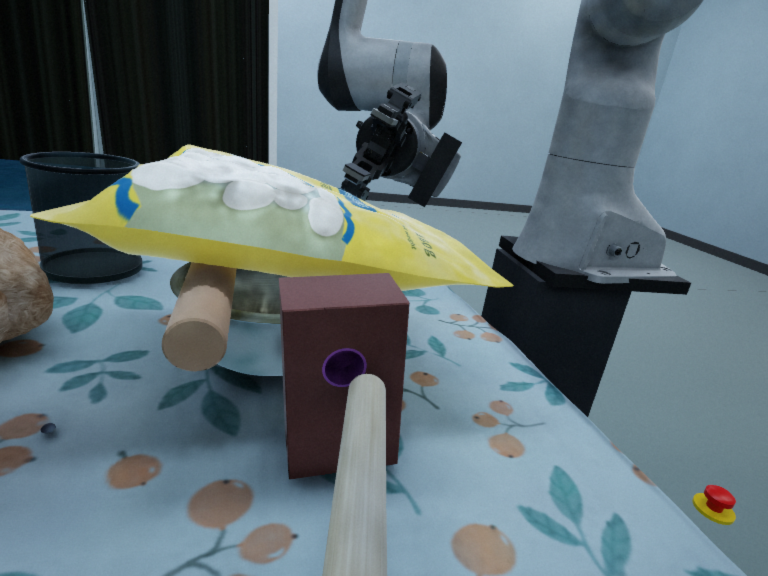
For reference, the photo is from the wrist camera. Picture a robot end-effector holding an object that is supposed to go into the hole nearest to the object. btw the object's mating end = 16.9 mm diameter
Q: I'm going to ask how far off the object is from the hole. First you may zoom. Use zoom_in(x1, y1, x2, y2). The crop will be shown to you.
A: zoom_in(280, 290, 450, 460)
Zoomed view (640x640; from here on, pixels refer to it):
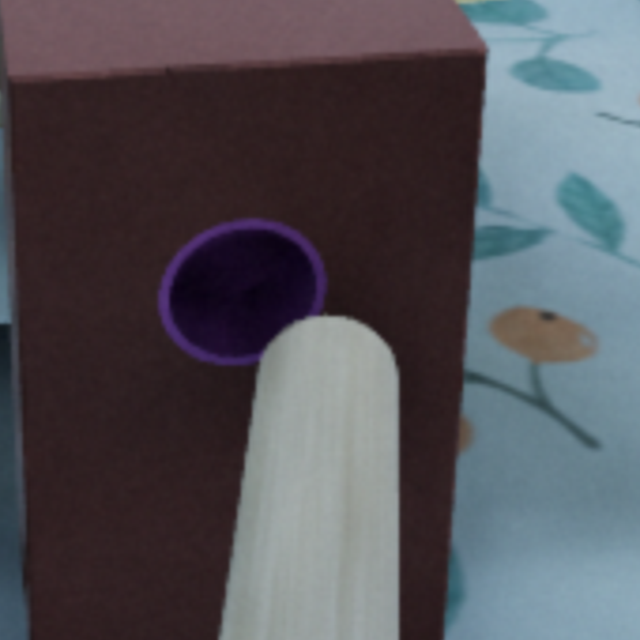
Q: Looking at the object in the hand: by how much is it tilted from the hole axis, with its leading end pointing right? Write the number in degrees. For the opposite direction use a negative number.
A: 11.6
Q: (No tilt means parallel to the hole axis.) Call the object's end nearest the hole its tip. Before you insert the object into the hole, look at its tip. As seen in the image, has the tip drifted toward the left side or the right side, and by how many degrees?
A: The right side, 11.6 degrees
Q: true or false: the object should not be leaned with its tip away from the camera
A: true
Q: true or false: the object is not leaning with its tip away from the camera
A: false
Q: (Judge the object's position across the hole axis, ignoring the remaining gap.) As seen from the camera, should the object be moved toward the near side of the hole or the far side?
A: near
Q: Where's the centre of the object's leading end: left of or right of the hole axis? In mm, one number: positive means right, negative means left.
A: 6.7
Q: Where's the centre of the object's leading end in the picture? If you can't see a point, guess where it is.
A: (328, 375)
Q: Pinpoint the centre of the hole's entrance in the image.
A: (243, 293)
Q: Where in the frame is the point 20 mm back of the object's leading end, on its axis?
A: (322, 465)
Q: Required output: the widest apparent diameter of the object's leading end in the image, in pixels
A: 139 px
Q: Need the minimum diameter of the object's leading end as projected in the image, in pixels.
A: 124 px
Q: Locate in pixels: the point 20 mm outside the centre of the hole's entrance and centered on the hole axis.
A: (271, 386)
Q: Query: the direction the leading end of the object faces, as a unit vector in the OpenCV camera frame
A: [0.00, -0.29, 0.96]
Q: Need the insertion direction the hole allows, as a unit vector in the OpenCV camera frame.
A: [-0.24, -0.38, 0.89]
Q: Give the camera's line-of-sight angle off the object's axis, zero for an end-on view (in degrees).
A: 29.0°
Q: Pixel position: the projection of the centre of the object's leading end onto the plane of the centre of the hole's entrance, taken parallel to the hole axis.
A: (306, 314)
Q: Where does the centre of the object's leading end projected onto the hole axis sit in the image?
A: (262, 355)
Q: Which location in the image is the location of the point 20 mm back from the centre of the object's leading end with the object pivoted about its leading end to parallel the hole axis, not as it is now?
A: (365, 479)
